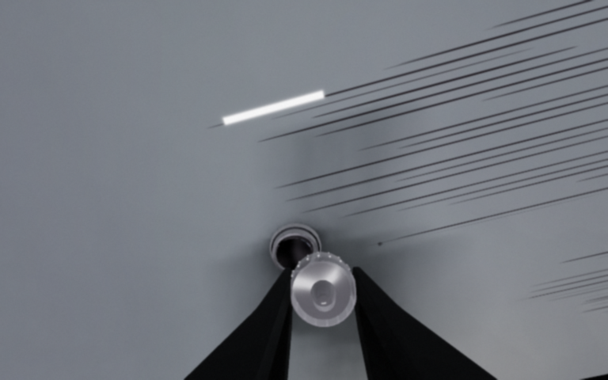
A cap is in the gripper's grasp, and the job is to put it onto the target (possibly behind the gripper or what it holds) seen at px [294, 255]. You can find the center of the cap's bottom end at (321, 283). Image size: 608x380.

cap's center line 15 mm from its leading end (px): (323, 294)
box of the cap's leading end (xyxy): [290, 250, 353, 316]
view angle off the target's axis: 32°
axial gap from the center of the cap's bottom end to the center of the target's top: 14 mm
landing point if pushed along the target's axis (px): (319, 266)
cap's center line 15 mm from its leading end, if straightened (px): (325, 307)
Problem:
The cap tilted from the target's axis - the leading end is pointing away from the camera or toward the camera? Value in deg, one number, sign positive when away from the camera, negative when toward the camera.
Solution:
21
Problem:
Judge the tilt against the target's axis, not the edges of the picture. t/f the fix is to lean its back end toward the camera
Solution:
false
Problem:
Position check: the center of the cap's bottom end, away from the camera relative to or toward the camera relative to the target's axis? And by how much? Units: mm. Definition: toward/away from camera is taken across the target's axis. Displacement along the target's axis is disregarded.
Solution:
away, 8 mm
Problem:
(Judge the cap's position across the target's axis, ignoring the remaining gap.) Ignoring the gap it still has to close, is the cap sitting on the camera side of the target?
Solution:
No
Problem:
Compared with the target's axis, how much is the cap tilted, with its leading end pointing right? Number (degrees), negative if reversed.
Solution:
2
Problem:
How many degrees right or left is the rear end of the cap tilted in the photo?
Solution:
2° left.
